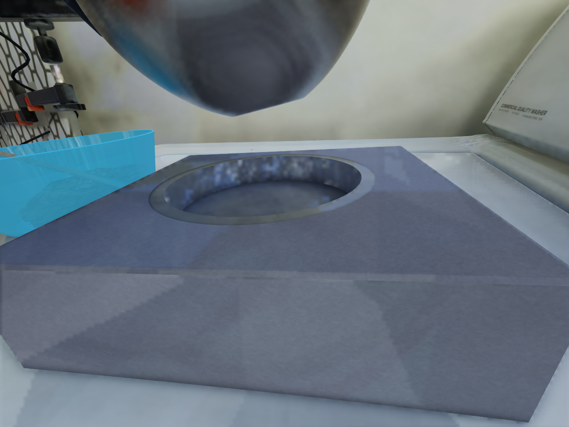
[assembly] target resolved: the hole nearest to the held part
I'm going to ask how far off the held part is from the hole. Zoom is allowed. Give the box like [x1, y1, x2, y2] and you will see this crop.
[120, 0, 460, 340]
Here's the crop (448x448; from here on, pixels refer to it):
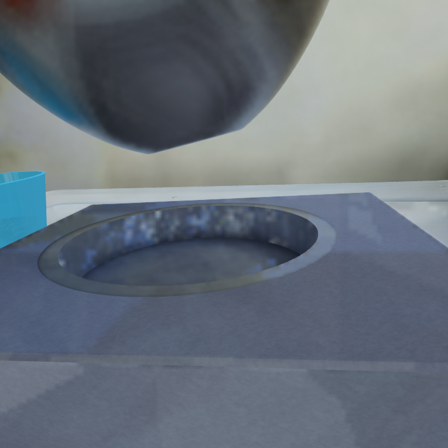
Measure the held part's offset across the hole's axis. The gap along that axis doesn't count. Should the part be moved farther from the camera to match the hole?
No
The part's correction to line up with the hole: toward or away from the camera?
Toward
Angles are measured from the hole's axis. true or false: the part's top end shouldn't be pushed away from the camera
true
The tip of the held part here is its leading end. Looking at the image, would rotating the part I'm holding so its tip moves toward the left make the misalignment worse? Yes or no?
No
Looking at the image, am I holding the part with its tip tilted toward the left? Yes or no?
No
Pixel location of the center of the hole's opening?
[189, 233]
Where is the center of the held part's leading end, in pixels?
[193, 143]
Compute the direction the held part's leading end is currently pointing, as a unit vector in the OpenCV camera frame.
[0.23, 0.90, 0.37]
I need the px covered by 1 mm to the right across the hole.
3.1
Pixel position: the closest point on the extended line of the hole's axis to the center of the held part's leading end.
[180, 148]
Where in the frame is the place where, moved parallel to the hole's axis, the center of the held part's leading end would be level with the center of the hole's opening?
[200, 213]
